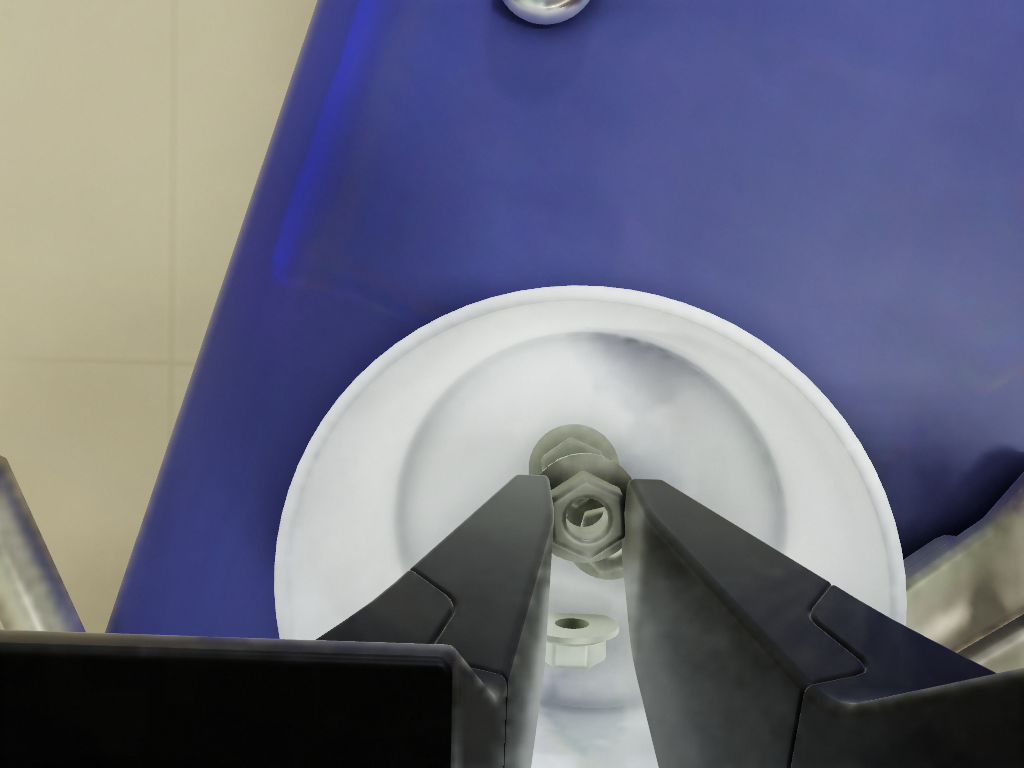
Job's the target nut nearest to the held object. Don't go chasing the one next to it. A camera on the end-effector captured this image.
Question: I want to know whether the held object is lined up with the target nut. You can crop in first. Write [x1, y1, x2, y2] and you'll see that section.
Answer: [500, 360, 730, 590]
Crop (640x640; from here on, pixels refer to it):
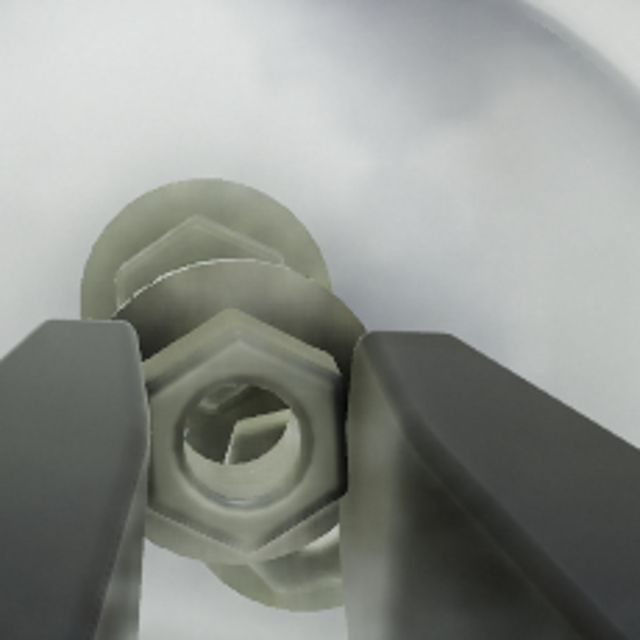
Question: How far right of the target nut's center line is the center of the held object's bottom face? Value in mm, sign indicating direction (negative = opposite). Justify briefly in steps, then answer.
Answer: Leading end at (232, 408), target nut at (203, 316)
Gap along the axis ≈ 21.1 mm
Pushed straight on, it lands at (240, 338)
Its miss has a component of 37.1 px right
Scale that way ≈ 18.83 px/mm
Offset = 37.1 / 18.83 = 2.0 mm
Answer: 2.0
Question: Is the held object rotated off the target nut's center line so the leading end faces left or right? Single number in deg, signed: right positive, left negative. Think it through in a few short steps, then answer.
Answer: Leading end at (232, 408)
10 mm back along its center line: (252, 477)
If it were straight, that would be at (227, 452)
The difference has a component of 25.1 px right
At about 24.52 px/mm, that's 25.1 / 24.52 = 1.0 mm
Its rear end leans asin(1.0 / 10) = 6° that way, so its leading end points left
Answer: -6
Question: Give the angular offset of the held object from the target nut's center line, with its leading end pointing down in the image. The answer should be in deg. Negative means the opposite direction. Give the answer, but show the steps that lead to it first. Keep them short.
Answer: Leading end at (232, 408)
10 mm back along its center line: (252, 477)
If it were straight, that would be at (227, 452)
The difference has a component of 25.9 px down in the image
At about 24.25 px/mm, that's 25.9 / 24.25 = 1.1 mm
Its rear end leans asin(1.1 / 10) = 6° that way, so its leading end points up in the image
Answer: -6
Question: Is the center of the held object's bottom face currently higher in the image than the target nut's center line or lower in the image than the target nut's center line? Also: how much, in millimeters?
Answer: 1.1 mm lower
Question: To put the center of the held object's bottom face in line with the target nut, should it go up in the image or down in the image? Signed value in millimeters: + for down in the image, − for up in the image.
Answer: -1.1
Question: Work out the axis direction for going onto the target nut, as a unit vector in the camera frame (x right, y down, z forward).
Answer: [0.10, -0.04, 0.99]
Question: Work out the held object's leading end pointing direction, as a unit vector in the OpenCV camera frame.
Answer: [0.00, -0.15, 0.99]
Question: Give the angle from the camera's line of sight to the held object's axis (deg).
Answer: 17
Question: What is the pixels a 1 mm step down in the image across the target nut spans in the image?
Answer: 18.7
